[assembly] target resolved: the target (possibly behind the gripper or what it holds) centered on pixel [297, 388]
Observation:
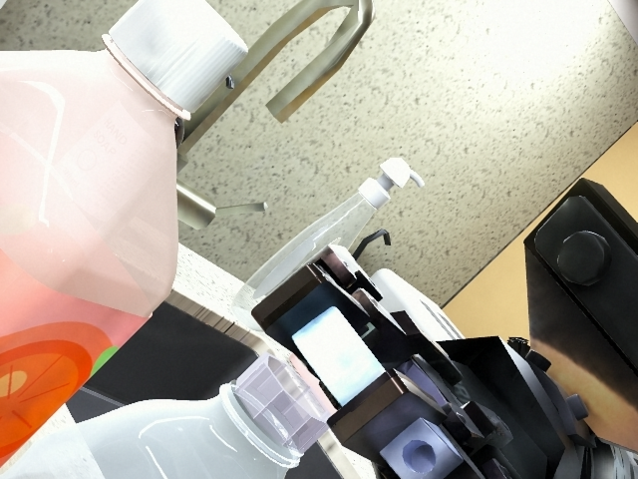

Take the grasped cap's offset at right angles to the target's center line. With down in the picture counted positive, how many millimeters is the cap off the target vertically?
5.1 mm
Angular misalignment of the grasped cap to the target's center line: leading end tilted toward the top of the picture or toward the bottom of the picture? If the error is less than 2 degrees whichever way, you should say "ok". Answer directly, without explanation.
Up
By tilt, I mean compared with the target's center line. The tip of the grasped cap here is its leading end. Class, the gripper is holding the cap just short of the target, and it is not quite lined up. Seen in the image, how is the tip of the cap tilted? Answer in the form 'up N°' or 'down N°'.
up 6°
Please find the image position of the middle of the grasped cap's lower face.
(328, 385)
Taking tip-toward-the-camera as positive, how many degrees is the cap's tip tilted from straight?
10 degrees
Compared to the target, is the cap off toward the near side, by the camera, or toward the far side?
Toward the near side, 3.8 mm.
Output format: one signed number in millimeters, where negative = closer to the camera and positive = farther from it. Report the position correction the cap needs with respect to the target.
3.8
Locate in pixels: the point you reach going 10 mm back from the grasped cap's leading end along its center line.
(358, 362)
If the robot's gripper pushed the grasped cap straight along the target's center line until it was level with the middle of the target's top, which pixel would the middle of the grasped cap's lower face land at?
(308, 404)
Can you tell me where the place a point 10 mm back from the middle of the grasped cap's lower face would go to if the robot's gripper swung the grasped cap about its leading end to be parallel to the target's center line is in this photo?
(355, 359)
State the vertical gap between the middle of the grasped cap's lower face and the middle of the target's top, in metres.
0.0074
